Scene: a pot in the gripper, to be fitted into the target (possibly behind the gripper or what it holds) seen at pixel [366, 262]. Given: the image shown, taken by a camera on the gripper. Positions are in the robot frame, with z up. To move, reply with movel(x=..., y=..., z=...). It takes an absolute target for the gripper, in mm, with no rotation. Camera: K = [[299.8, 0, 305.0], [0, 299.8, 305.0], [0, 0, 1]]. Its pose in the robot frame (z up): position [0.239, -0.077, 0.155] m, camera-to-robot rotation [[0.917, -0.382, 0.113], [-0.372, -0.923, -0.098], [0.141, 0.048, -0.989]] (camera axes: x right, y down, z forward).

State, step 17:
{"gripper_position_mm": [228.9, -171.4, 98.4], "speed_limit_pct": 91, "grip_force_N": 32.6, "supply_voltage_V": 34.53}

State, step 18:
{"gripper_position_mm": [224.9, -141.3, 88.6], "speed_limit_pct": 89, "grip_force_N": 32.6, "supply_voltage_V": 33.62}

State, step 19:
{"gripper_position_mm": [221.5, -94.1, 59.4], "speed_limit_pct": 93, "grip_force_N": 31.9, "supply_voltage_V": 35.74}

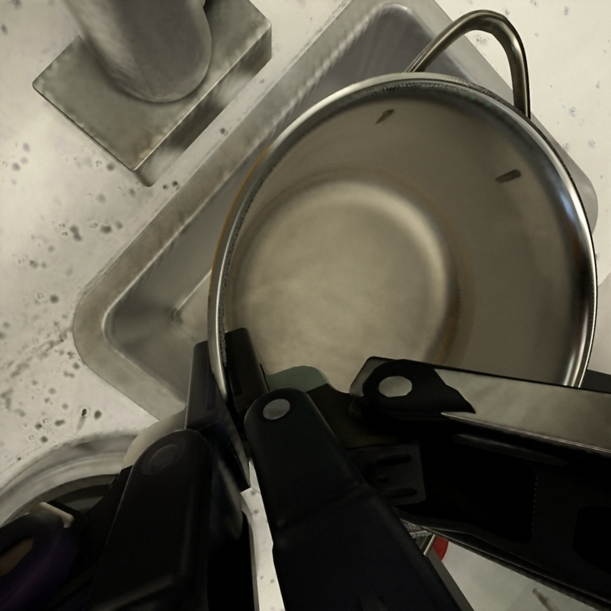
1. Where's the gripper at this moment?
[221.5, -94.1, 59.4]

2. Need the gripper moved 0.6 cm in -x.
movel(x=215.5, y=-94.1, z=59.4)
